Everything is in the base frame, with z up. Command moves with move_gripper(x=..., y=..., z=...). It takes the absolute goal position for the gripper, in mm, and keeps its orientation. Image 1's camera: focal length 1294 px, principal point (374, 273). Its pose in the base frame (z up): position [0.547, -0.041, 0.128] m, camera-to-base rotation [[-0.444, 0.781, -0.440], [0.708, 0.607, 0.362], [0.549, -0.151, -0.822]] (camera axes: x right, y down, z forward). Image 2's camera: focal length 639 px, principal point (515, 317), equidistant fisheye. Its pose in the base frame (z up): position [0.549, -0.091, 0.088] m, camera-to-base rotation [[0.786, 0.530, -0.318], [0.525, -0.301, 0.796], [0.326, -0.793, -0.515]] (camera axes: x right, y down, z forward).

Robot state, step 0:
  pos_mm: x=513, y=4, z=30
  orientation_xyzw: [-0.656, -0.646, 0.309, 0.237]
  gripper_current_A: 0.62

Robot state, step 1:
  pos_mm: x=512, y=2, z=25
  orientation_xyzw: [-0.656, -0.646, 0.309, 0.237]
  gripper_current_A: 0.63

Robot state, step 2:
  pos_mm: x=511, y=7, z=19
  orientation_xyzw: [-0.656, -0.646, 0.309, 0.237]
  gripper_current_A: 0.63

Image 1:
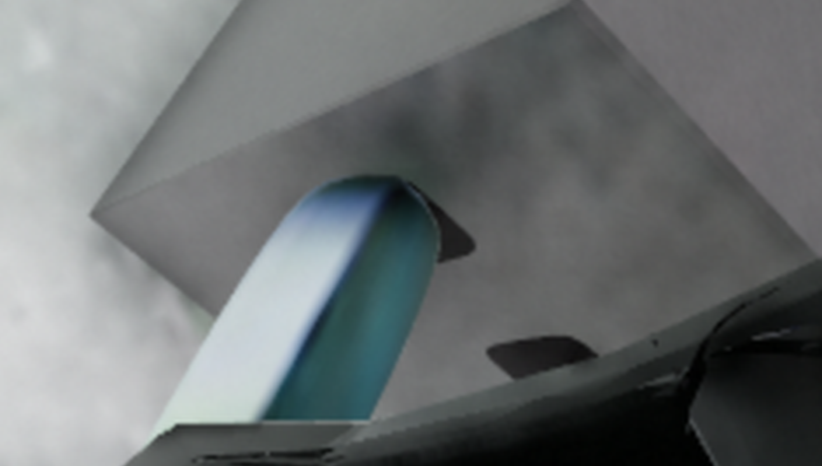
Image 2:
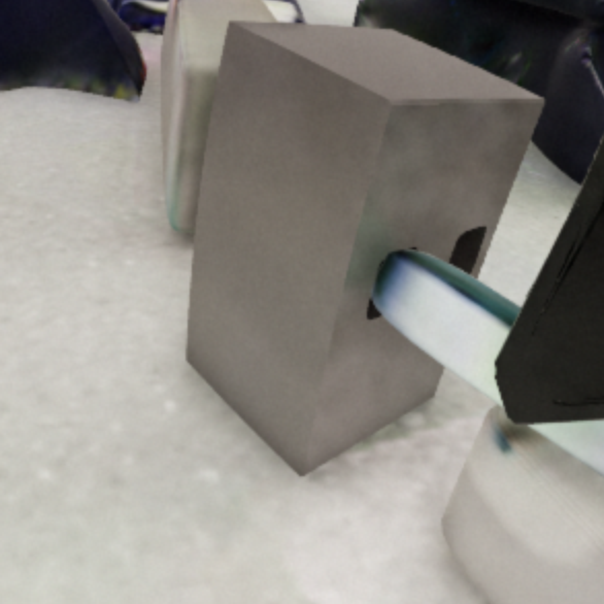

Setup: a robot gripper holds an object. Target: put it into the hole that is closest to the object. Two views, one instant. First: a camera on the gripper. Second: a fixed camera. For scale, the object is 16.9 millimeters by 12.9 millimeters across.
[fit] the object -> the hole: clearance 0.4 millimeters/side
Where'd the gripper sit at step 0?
x=513, y=4, z=30
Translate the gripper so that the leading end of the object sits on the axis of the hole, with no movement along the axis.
move_gripper(x=511, y=13, z=13)
